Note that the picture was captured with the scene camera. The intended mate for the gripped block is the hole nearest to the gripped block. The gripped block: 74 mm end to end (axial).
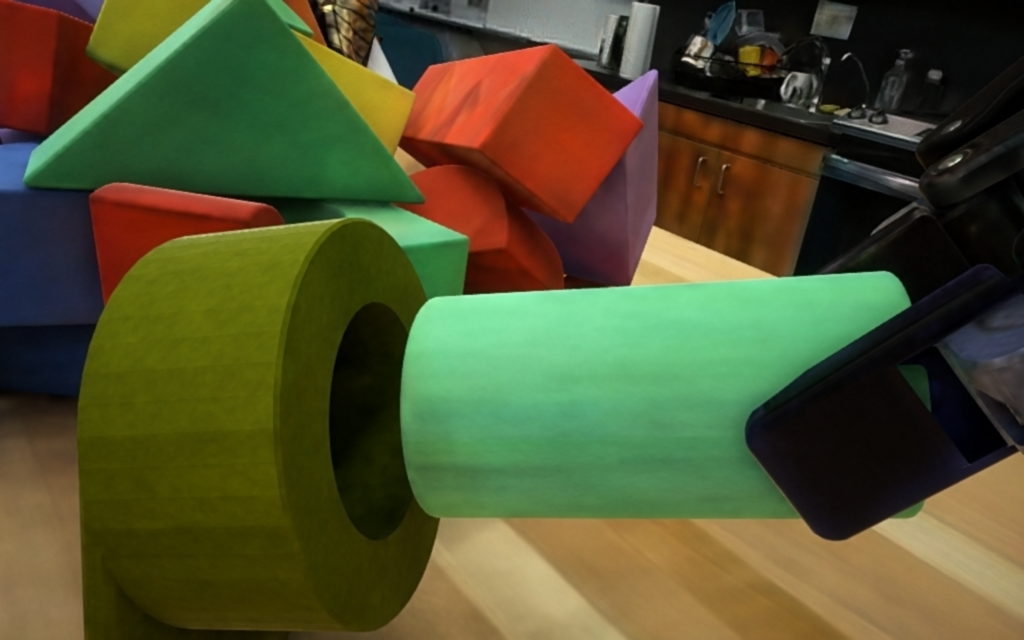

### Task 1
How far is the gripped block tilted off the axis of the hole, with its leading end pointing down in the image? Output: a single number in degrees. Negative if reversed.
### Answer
-1

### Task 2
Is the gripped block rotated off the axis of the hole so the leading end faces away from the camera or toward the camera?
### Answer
Toward

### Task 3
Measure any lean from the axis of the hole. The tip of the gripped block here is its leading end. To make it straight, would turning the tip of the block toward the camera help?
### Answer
No

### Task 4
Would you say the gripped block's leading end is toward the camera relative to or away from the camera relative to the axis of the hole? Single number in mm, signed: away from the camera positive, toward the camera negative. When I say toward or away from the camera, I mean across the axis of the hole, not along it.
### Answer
2.5

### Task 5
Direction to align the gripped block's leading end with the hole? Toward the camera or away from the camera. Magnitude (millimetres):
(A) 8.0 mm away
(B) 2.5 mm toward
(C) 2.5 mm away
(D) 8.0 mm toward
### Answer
B

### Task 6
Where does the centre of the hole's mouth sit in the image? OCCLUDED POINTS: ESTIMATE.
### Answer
(382, 418)

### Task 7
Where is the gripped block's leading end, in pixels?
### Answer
(435, 405)

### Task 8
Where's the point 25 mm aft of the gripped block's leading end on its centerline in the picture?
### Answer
(580, 400)

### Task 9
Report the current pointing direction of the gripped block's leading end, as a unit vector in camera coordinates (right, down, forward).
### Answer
[-0.97, 0.05, 0.22]

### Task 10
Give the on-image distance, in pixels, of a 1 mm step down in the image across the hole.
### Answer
5.9

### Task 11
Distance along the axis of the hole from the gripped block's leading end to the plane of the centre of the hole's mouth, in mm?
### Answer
8.7 mm

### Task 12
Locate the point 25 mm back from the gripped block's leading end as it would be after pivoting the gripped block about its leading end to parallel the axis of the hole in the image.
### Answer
(579, 397)

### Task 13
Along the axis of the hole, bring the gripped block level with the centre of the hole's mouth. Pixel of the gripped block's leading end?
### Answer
(387, 407)

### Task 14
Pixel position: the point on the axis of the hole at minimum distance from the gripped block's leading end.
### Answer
(430, 415)

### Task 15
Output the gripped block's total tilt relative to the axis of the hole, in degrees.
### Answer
2
